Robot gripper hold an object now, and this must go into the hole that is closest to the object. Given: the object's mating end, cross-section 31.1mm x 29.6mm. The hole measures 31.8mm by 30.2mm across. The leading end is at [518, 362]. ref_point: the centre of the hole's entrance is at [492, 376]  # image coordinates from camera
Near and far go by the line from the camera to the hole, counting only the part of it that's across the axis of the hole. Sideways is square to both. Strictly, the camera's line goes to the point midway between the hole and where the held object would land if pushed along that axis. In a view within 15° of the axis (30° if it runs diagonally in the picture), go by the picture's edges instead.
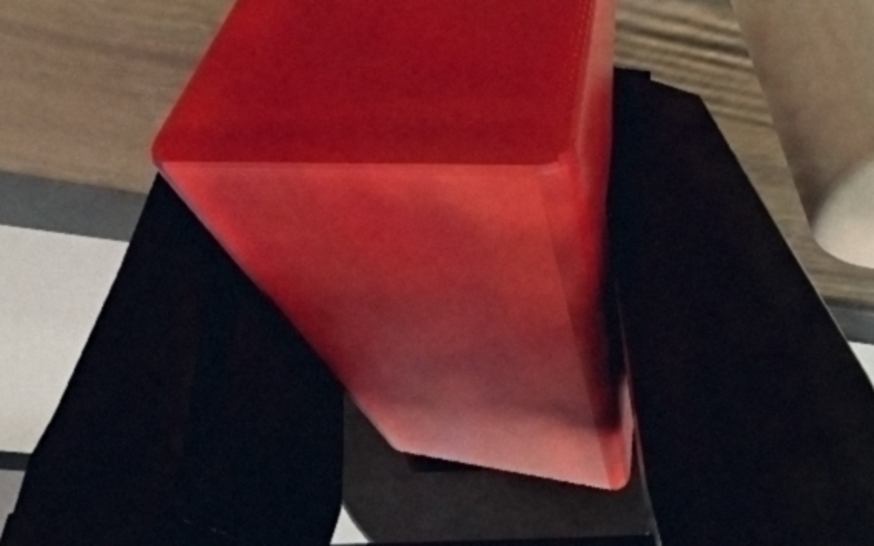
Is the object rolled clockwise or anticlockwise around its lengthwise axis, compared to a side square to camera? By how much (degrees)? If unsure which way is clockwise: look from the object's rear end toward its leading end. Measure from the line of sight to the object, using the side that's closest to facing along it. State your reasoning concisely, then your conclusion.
Across its leading end, its midline runs from [414, 349] to [636, 376]
Square to the camera, that would run from [414, 401] to [624, 322]
So it's rolled about 29° clockwise
Final answer: Clockwise, 29 degrees
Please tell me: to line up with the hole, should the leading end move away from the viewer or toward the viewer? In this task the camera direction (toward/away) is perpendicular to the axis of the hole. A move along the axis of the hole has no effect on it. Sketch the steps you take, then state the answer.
Leading end at [518, 362], hole at [492, 376]
Gap along the axis ≈ 25.2 mm
Pushed straight in, it lands at [542, 412]
Its miss has a component of 55.4 px toward the viewer
Scale that way ≈ 5.88 px/mm
Offset = 55.4 / 5.88 = 9.4 mm
Final answer: Away
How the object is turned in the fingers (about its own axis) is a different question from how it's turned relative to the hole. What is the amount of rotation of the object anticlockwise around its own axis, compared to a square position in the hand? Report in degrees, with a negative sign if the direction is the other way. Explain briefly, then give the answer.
Across its leading end, its midline runs from [414, 349] to [636, 376]
Square in the fingers, that would run from [411, 372] to [634, 351]
So it's rolled about 13° clockwise
Final answer: -13
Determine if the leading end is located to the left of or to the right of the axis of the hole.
Right
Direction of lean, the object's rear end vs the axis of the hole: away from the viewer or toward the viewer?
Away
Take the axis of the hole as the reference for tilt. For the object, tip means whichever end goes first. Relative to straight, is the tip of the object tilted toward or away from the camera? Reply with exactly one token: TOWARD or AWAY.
TOWARD
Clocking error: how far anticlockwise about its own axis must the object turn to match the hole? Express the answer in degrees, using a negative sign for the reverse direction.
13
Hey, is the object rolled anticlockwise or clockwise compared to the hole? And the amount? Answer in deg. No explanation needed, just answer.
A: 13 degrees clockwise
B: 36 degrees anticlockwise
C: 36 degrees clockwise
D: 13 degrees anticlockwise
A
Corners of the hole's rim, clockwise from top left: [407, 306], [573, 287], [598, 463], [405, 473]
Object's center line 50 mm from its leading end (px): [419, 111]
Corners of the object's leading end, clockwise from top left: [436, 264], [642, 278], [629, 495], [388, 451]
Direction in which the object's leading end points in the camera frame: [0.29, 0.62, 0.73]
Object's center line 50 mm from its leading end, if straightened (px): [417, 157]
